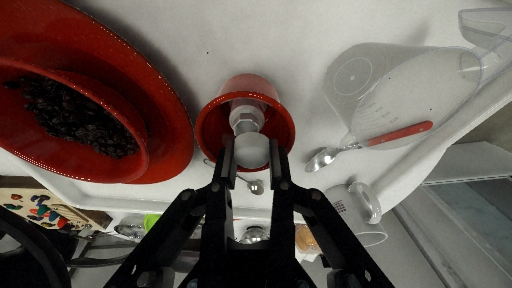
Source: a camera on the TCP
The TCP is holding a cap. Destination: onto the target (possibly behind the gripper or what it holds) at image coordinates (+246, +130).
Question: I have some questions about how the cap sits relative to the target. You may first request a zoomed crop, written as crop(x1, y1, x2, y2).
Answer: crop(200, 80, 300, 180)
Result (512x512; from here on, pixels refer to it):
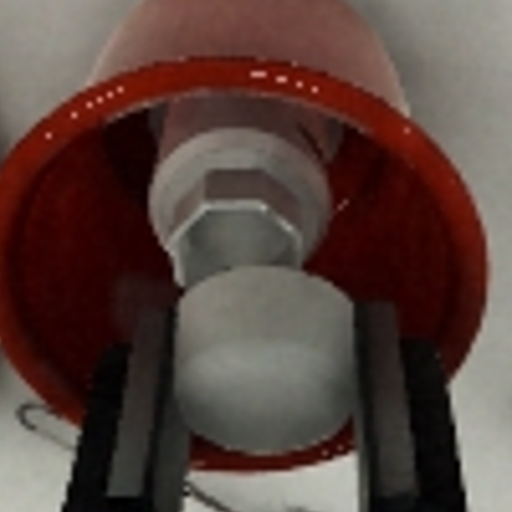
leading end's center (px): (266, 331)
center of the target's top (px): (238, 258)
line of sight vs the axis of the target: 35°
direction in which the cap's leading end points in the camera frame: [0.01, -0.77, 0.64]
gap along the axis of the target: 19.2 mm
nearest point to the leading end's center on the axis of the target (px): (233, 323)
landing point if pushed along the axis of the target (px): (267, 267)

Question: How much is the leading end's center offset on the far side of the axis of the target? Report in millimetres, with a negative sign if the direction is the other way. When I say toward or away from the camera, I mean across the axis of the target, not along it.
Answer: 1.6

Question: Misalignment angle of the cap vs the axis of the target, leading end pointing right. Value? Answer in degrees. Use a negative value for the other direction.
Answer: 0

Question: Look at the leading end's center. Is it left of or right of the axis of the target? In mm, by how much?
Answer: 5.6 mm right

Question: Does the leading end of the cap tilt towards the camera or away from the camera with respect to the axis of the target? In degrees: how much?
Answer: 11° towards
